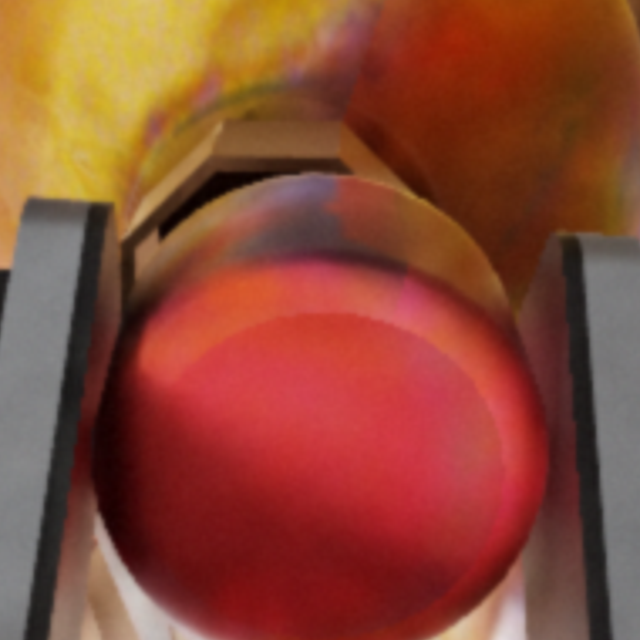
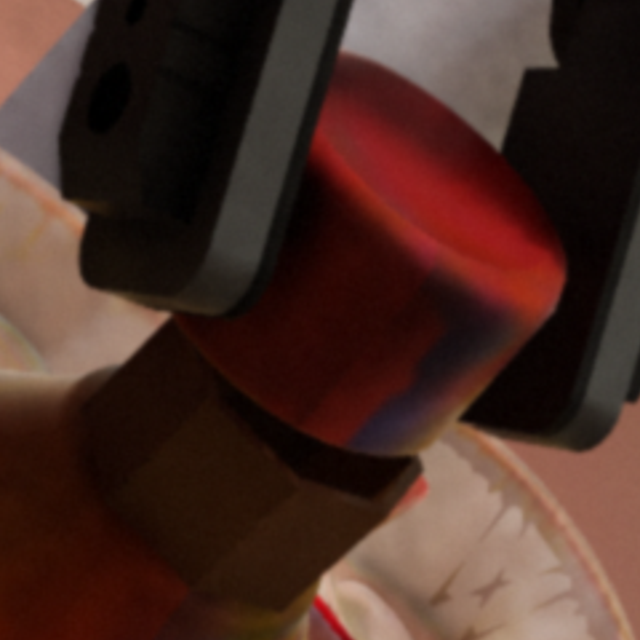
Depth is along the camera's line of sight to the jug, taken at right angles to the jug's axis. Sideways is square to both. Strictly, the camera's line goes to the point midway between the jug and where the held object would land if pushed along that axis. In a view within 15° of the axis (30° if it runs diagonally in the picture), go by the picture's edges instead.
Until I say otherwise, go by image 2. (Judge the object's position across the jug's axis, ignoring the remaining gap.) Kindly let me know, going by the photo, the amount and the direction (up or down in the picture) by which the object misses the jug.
Up, 5 mm

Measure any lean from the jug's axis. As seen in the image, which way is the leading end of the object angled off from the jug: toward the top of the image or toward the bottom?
bottom
